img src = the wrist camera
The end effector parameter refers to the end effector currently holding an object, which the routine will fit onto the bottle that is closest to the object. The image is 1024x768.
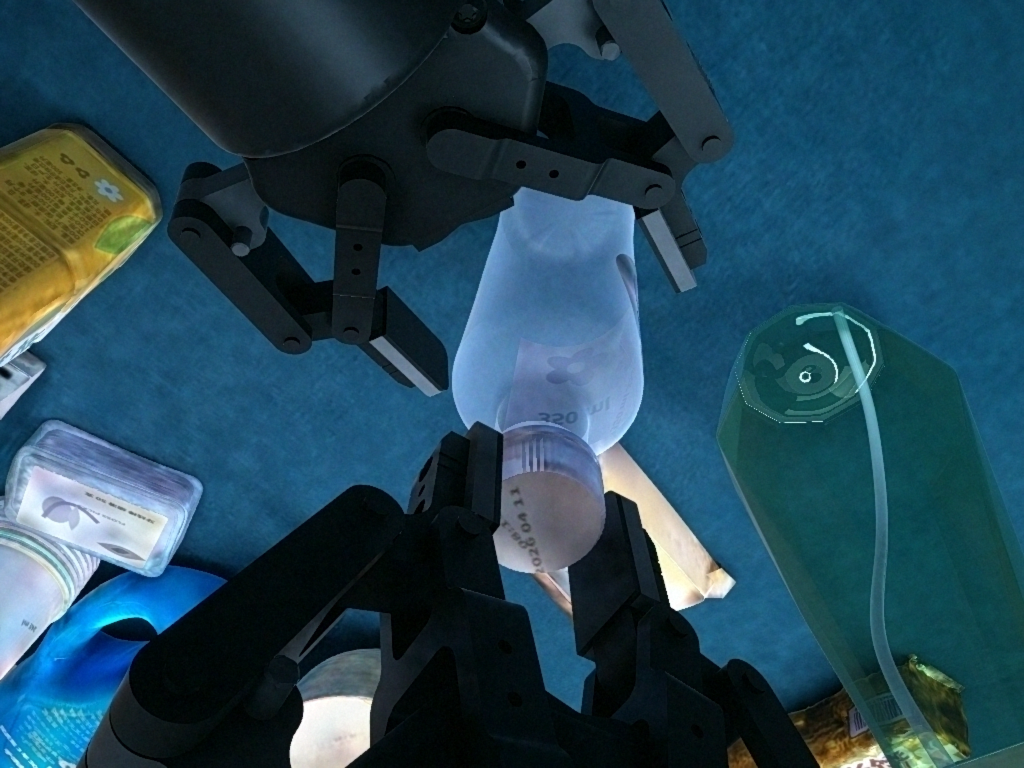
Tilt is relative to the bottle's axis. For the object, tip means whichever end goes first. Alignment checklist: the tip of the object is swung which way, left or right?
left
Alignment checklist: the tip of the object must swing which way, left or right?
right
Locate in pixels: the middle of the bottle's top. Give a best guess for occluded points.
(538, 460)
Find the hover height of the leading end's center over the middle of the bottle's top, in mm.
5.8 mm
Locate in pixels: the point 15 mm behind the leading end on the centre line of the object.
(539, 516)
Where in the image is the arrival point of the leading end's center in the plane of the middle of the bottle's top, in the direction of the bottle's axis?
(537, 466)
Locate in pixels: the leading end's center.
(536, 480)
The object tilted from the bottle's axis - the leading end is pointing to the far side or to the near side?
Far side
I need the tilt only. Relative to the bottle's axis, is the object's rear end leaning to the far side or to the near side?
Near side
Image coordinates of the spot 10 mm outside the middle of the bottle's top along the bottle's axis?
(536, 485)
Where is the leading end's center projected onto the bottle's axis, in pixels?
(537, 474)
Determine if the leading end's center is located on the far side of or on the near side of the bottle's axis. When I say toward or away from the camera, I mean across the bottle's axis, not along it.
Far side
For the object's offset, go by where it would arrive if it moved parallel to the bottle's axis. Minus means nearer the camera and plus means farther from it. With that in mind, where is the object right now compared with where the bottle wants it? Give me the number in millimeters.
+2.0 mm
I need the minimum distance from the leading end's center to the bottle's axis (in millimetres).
2.0 mm
